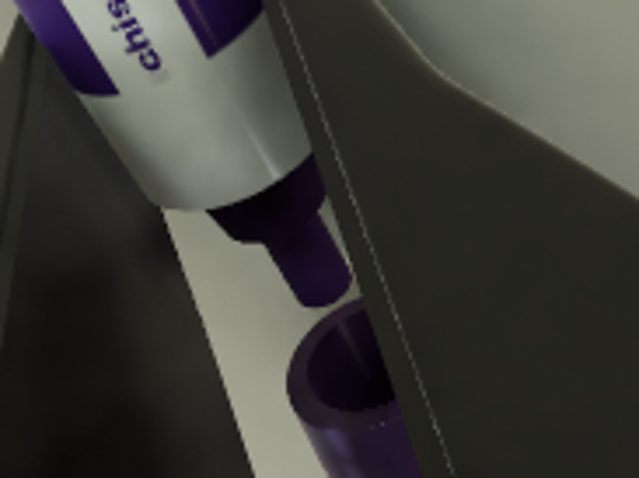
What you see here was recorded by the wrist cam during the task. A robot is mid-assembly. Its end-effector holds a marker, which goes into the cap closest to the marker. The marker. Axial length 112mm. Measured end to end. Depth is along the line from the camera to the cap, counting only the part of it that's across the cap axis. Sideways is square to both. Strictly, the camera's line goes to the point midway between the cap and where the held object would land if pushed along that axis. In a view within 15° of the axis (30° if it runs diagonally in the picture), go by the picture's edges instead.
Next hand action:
Move the marker 3.2 mm to the near side. Then push it straight in.
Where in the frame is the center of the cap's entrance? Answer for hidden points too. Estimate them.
[369, 357]
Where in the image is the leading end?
[332, 300]
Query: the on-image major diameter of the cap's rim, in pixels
134 px
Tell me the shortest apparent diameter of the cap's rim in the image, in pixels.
93 px
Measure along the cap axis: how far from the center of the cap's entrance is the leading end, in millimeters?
4.6 mm
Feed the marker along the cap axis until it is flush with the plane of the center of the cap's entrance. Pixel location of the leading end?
[352, 335]
